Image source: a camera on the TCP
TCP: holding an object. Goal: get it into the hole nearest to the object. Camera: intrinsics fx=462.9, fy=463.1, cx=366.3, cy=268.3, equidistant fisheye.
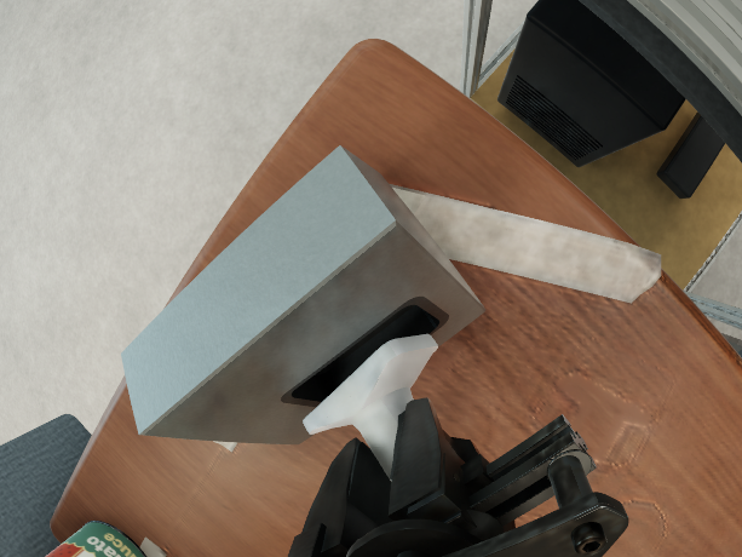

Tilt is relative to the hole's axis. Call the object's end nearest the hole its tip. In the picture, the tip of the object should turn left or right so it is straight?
right

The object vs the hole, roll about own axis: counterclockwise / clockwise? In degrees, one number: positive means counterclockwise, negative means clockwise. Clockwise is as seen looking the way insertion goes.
17

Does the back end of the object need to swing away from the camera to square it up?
No

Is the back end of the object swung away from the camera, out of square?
Yes

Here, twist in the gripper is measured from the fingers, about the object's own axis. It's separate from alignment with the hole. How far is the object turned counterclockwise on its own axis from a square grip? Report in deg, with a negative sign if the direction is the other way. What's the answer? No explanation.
12

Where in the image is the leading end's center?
(364, 379)

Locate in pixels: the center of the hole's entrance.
(367, 359)

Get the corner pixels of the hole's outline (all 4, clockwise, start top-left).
(285, 396), (411, 301), (443, 322), (332, 403)

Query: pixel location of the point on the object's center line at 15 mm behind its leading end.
(388, 418)

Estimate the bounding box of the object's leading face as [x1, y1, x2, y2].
[297, 331, 434, 423]

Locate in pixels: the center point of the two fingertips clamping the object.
(403, 443)

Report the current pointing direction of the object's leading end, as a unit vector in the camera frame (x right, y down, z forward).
[-0.51, -0.74, 0.44]

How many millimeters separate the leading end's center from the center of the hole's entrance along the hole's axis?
5.6 mm

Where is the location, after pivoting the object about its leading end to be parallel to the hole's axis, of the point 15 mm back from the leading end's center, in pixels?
(385, 418)

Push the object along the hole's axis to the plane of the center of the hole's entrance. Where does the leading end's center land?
(356, 365)

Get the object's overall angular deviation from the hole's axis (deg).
7 degrees
